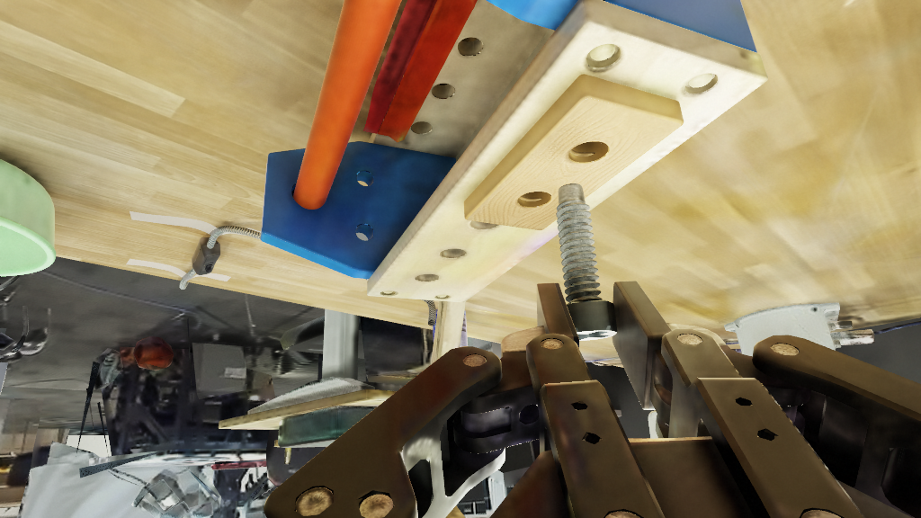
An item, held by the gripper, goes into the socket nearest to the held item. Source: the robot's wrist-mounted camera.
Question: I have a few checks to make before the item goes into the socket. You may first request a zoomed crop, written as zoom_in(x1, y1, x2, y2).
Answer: zoom_in(460, 100, 700, 340)
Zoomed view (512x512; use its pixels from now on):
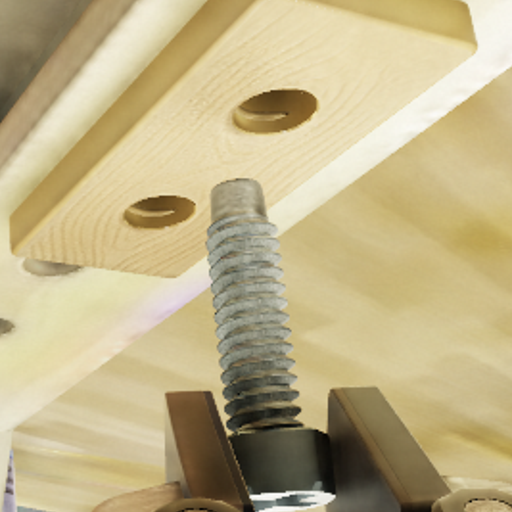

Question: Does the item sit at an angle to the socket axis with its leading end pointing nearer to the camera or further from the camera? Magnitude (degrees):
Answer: nearer, 3.3°

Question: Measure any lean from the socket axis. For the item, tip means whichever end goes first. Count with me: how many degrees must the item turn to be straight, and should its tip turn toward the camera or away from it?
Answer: 3.3 degrees, away from the camera.
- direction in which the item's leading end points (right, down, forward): [-0.05, -0.95, 0.31]
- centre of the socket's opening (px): (275, 113)

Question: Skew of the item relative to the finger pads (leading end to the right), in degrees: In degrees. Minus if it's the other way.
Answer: -1.4
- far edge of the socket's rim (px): (277, 134)
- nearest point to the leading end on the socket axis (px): (286, 180)
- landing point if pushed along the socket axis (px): (225, 121)
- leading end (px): (235, 187)
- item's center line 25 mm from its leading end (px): (253, 335)
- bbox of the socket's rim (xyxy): [233, 89, 318, 135]
